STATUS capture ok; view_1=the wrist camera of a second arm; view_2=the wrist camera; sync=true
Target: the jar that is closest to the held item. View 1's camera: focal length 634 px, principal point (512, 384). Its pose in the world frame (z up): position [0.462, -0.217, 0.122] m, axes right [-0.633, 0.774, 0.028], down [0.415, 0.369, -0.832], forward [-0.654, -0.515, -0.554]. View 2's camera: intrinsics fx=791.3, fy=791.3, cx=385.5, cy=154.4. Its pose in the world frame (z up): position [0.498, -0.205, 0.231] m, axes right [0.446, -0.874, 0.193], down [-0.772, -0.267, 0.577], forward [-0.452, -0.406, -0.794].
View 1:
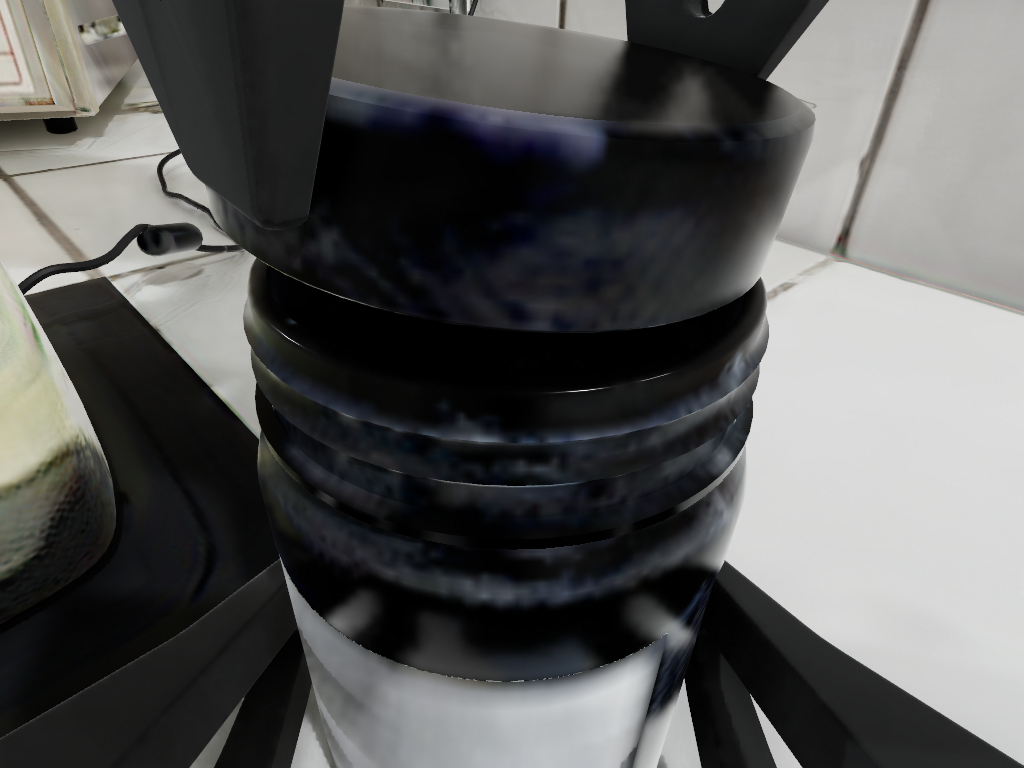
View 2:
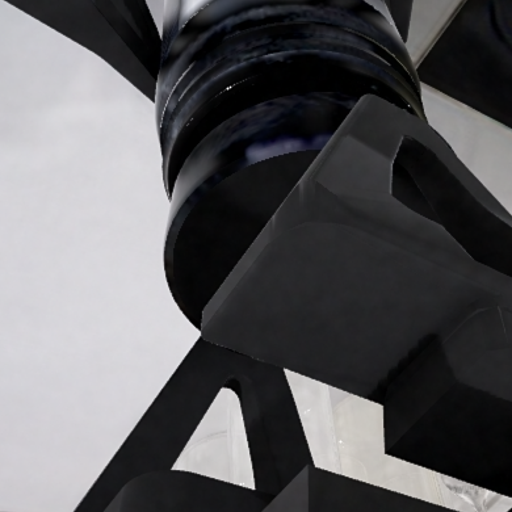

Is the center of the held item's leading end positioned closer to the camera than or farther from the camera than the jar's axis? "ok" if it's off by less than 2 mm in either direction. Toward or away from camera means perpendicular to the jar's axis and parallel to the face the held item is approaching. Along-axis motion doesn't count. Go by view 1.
Farther

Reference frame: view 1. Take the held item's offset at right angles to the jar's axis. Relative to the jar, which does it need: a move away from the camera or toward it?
toward

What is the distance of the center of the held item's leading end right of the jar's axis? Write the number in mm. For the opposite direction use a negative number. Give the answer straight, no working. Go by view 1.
-1

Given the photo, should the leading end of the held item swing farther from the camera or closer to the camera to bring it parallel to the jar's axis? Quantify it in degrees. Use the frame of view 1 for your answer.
Closer, 1°

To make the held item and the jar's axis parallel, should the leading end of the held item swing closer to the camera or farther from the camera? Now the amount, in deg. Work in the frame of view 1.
Closer, 1°

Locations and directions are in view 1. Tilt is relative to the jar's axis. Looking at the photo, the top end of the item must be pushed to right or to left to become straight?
left
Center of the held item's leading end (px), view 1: (496, 200)
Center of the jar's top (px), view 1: (507, 253)
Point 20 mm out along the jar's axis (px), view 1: (512, 61)
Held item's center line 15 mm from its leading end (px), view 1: (511, 67)
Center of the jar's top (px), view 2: (304, 180)
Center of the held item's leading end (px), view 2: (323, 216)
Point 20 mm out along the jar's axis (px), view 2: (315, 241)
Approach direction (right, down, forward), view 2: [-0.19, -0.58, 0.79]
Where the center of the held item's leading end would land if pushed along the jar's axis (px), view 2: (321, 206)
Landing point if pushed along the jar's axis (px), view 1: (496, 227)

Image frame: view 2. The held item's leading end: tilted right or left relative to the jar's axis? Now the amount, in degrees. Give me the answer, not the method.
Right, 6°

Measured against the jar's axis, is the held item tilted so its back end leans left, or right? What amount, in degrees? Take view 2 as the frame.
Left, 6°
